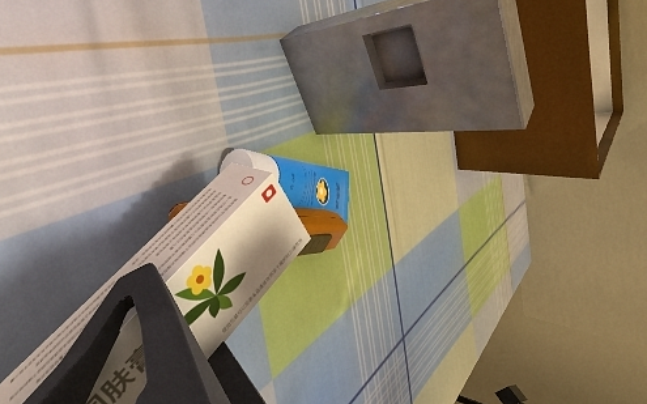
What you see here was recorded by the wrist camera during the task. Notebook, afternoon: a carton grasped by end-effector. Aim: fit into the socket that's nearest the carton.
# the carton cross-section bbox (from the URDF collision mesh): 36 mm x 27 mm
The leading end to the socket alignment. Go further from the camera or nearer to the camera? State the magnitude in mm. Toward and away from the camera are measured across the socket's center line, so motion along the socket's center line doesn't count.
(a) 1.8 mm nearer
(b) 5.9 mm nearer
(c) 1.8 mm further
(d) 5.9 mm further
b
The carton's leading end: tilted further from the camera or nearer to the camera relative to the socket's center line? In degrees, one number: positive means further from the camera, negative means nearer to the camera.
-12
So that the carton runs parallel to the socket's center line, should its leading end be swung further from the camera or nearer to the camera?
Further
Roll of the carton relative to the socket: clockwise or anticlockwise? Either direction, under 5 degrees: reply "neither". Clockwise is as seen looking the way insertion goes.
neither
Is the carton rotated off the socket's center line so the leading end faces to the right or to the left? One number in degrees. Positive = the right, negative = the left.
1
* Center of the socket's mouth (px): (394, 59)
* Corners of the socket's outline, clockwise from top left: (362, 35), (411, 23), (428, 84), (379, 90)
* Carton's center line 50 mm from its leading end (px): (184, 290)
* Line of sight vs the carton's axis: 68 degrees
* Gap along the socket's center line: 126.8 mm
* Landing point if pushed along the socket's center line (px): (388, 66)
